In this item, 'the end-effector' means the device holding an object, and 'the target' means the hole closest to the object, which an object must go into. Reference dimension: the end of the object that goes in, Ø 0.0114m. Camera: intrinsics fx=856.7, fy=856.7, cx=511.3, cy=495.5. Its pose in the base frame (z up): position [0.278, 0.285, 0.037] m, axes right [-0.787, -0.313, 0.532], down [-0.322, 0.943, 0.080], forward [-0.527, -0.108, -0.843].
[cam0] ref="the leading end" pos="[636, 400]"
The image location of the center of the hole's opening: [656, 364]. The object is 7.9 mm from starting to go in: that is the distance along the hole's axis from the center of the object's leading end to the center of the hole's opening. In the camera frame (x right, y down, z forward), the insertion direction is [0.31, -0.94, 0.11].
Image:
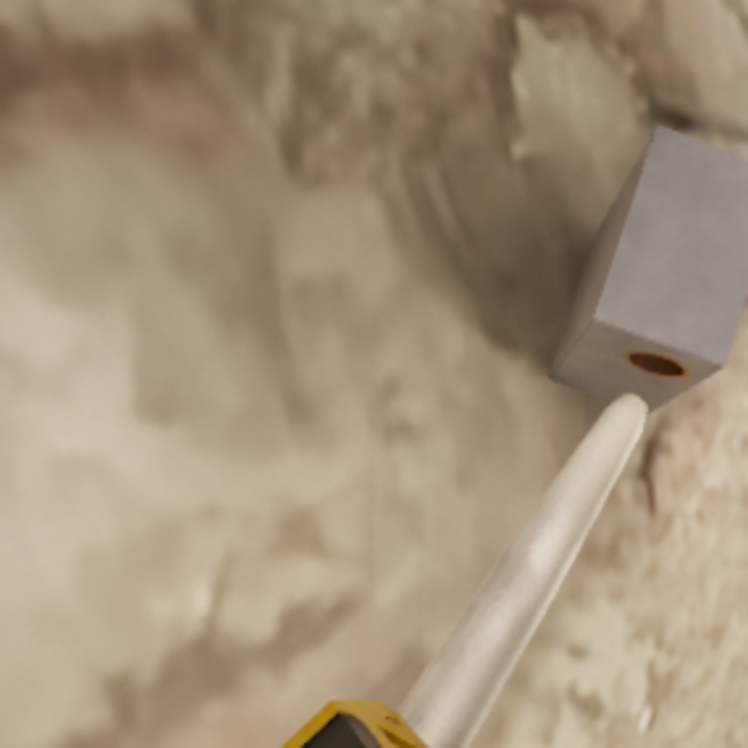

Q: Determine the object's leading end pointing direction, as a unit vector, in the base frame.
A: [-0.27, -0.96, 0.02]
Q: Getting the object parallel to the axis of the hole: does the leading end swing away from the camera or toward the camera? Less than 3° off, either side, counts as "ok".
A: Toward
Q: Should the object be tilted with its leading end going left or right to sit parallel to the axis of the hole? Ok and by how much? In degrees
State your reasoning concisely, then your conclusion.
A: Leading end at [636, 400]
50 mm back along its center line: [514, 595]
If it were straight, that would be at [565, 621]
The difference has a component of 55.2 px left
At about 4.84 px/mm, that's 55.2 / 4.84 = 11.4 mm
Its rear end leans asin(11.4 / 50) = 13° that way, so its leading end points right
So: Left, 13°
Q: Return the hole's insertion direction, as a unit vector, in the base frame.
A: [0.00, -1.00, 0.00]
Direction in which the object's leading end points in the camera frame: [0.53, -0.82, 0.23]
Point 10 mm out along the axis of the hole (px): [642, 408]
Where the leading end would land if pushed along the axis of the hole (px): [646, 366]
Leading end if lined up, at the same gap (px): [645, 399]
